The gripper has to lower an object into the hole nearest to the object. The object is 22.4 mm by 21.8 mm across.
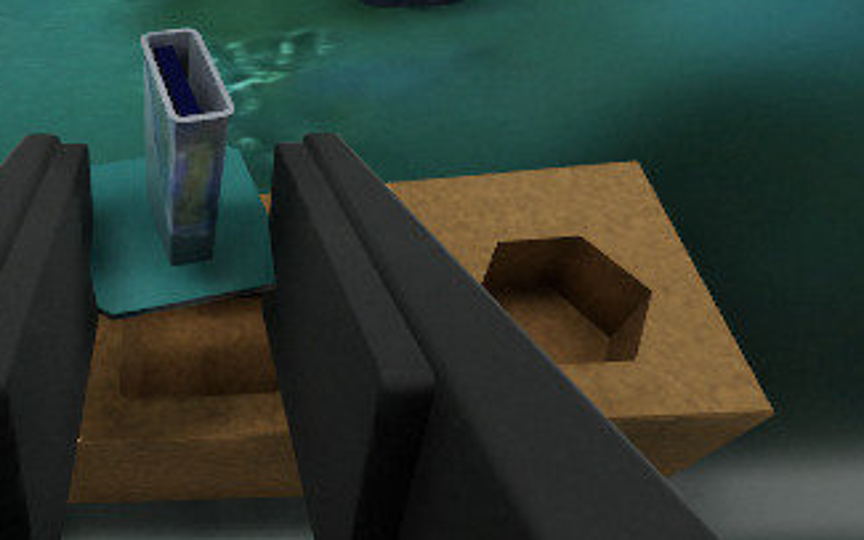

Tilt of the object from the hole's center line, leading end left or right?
left

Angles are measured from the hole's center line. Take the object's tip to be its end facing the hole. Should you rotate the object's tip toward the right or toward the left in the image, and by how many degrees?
Toward the right, 10°

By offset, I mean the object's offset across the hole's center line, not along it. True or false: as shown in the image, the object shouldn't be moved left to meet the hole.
True

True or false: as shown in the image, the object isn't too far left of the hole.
False

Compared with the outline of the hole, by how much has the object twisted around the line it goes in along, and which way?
Anticlockwise, 15°.

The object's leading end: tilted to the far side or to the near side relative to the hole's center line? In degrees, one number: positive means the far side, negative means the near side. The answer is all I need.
-2

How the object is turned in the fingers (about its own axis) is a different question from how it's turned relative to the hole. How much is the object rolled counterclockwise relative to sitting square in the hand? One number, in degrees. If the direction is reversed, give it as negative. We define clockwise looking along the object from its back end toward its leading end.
14

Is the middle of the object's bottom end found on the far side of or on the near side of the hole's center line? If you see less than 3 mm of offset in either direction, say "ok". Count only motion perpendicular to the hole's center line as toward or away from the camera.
ok

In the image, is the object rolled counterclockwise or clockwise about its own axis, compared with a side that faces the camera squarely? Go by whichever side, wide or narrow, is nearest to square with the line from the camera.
counterclockwise

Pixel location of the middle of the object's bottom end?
(174, 234)

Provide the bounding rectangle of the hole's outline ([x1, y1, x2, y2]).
[118, 249, 286, 400]

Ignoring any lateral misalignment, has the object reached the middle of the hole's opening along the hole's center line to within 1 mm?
no

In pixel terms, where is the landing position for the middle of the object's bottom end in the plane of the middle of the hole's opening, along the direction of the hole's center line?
(195, 322)
